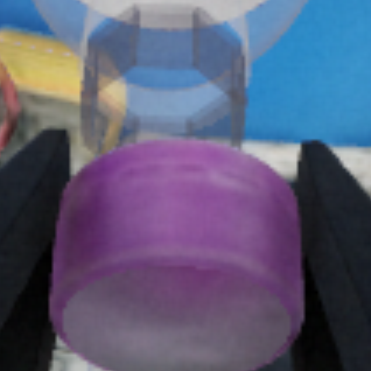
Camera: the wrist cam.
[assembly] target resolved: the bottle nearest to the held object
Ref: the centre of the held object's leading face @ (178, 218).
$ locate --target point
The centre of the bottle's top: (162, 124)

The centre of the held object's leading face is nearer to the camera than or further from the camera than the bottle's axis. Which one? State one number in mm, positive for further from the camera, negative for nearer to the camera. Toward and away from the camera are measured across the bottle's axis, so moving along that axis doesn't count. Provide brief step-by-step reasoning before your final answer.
Leading end at (178, 218), bottle at (162, 124)
Gap along the axis ≈ 17.5 mm
Pushed straight on, it lands at (179, 126)
Its miss has a component of 1.6 px further from the camera
Scale that way ≈ 5.2 px/mm
Offset = 1.6 / 5.2 = 0.3 mm
Answer: +0.3

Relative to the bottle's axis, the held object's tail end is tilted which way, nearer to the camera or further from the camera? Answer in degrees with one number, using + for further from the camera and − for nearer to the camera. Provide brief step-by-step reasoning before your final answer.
Leading end at (178, 218)
10 mm back along its center line: (177, 281)
If it were straight, that would be at (178, 279)
The difference has a component of 2.6 px further from the camera
At about 5.03 px/mm, that's 2.6 / 5.03 = 0.5 mm
Its tail end leans asin(0.5 / 10) = 3° that way, so its leading end points nearer to the camera
Answer: +3
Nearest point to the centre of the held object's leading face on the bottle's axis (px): (160, 216)
